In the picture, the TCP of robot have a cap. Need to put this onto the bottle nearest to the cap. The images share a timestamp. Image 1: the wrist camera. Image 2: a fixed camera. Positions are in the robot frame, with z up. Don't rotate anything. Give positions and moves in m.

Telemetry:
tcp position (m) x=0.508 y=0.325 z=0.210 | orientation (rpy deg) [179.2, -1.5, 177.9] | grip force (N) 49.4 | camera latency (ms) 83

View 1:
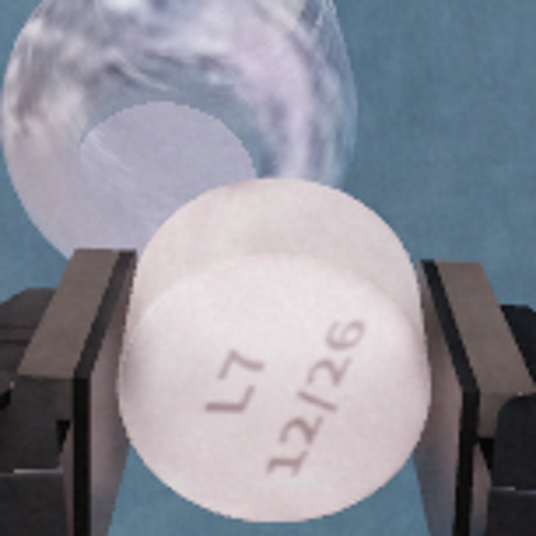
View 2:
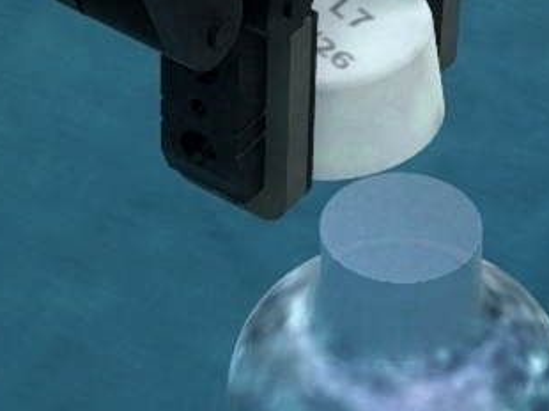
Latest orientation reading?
[179.2, -1.5, 177.9]

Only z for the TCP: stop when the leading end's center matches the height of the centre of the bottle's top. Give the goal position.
x=0.508 y=0.325 z=0.178

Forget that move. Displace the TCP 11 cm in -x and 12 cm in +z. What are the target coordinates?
x=0.398 y=0.325 z=0.330
